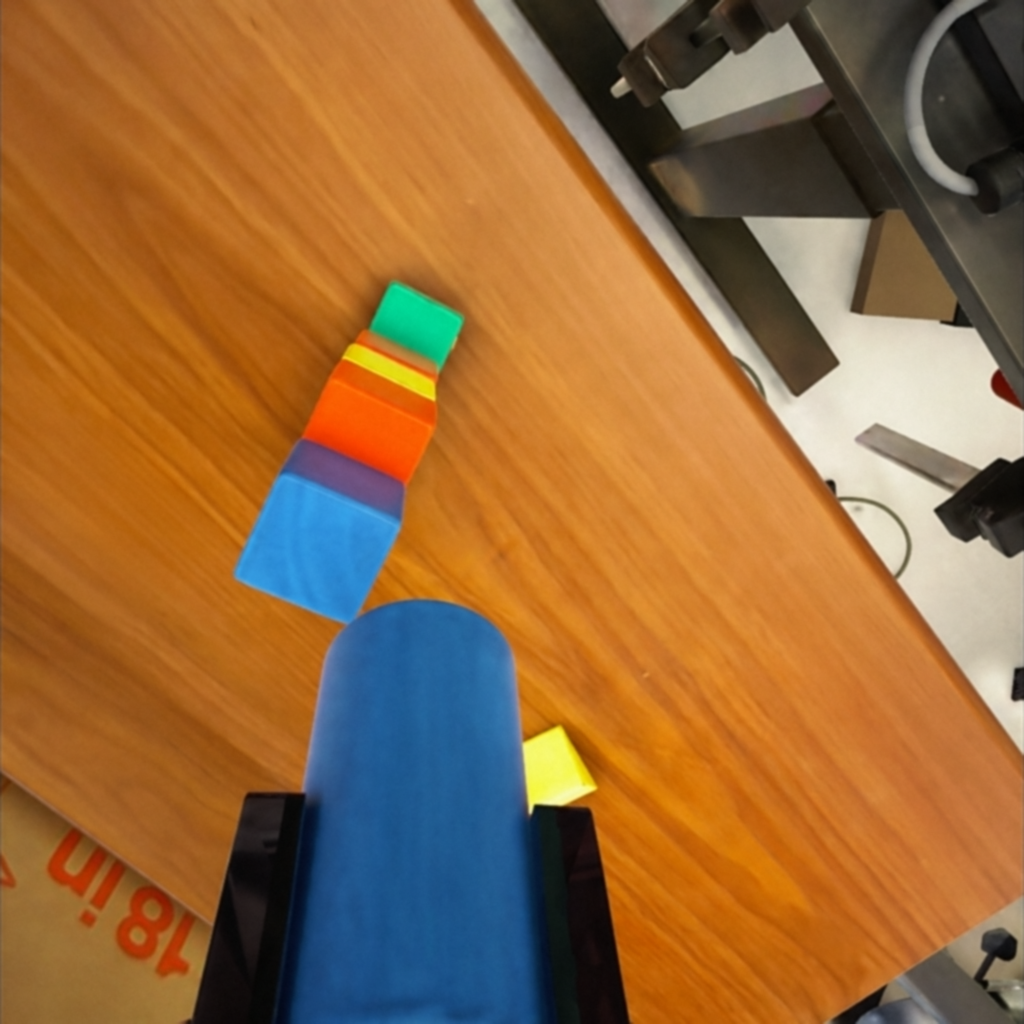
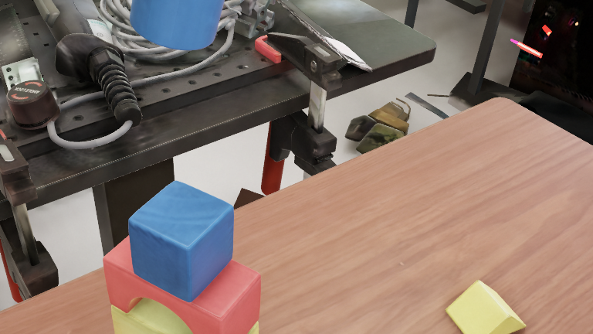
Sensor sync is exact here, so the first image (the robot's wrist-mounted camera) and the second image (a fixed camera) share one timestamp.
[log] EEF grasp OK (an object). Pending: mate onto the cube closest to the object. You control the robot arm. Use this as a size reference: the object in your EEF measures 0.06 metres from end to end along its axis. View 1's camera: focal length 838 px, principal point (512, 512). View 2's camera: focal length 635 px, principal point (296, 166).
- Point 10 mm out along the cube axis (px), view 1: (310, 570)
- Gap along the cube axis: 0.0630 m
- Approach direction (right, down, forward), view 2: [-0.07, 0.79, 0.61]
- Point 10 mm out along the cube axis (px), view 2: (180, 190)
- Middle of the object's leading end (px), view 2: (172, 28)
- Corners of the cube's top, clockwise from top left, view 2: (124, 218), (175, 177), (236, 203), (189, 249)

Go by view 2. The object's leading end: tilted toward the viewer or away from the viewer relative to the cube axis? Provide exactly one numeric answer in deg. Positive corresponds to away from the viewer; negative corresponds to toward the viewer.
3.5
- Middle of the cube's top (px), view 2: (181, 211)

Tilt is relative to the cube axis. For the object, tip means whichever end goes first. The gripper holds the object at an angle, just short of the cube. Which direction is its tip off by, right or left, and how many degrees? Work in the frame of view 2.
Left, 12.3 degrees

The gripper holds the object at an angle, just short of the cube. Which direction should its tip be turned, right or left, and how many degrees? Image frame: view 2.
Right, 12.3 degrees
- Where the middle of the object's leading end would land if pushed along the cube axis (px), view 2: (179, 170)
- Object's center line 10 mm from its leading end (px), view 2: (177, 2)
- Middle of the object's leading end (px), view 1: (420, 671)
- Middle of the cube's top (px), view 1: (316, 552)
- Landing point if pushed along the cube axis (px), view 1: (424, 527)

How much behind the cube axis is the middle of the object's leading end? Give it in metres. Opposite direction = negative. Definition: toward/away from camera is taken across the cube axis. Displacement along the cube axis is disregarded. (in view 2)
0.0252

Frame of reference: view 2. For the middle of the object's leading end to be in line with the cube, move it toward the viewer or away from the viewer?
Toward
